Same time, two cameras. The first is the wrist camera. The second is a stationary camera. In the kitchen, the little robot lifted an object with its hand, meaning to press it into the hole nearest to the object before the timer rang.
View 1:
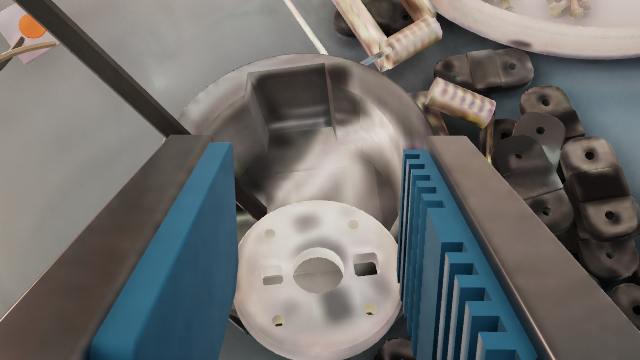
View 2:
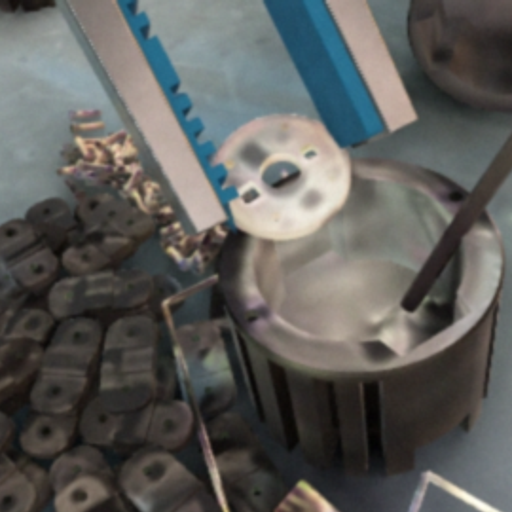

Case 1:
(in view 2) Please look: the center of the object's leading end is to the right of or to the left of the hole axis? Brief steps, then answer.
Lower end at (281, 178), hole at (357, 253)
Gap along the axis ≈ 5.1 mm
Pushed straight in, it lands at (285, 197)
Its miss has a component of 65.3 px to the left
Scale that way ≈ 5.43 px/mm
Offset = 65.3 / 5.43 = 12.0 mm
So: Left

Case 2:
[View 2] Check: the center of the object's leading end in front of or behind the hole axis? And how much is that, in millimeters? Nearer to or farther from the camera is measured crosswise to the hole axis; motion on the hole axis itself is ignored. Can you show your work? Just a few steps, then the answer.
View 2: lower end at (281, 178), hole at (357, 253)
View 1: lower end at (317, 279), hole at (294, 174)
Let g be the gap along the axis, d the offset away from view 2's camera, and s the offset to the right in view 2
s ≈ -12.0 mm
In view 2 it looks 15.0 mm out along the axis: 0.65 g + 0.76 d + 0.05 s = 15.0
In view 1 it looks -16.0 mm out along the axis: 0.43 g - 0.69 d + 0.58 s = -16.0
Solving: g = 5.0 mm, d = 16.2 mm
So: 16.2 mm behind

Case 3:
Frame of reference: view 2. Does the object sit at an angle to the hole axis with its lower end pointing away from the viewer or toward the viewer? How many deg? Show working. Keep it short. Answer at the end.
Lower end at (281, 178)
10 mm back along its center line: (277, 148)
If it were straight, that would be at (275, 137)
The difference has a component of 9.8 px toward the viewer
At about 3.78 px/mm, that's 9.8 / 3.78 = 2.6 mm
Its top leans asin(2.6 / 10) = 15° that way, so its lower end points away from the viewer
So: 15° away
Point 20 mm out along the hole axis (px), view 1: (276, 116)
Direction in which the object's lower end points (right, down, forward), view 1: [0.00, 0.62, 0.79]
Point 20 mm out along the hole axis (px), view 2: (351, 171)
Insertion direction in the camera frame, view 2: [0.12, 0.63, 0.76]
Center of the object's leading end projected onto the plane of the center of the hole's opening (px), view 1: (320, 287)
